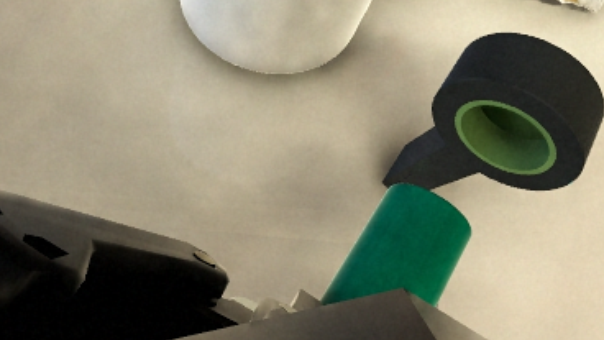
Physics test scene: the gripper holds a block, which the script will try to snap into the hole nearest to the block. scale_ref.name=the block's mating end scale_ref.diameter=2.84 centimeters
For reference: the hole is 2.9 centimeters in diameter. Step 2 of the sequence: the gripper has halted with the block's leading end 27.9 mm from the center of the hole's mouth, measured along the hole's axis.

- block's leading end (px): [429, 211]
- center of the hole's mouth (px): [503, 139]
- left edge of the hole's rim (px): [462, 116]
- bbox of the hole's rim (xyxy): [460, 105, 549, 170]
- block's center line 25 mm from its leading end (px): [388, 285]
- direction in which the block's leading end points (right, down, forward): [0.47, -0.72, 0.52]
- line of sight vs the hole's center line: 55 deg
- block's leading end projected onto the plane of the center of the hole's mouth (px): [468, 142]

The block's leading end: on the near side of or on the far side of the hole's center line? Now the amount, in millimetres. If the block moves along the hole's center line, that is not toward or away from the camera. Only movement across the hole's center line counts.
far side, 11.4 mm

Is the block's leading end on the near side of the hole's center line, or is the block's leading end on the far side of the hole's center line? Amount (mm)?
far side, 11.4 mm
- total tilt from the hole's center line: 3 deg
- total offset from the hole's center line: 14.7 mm
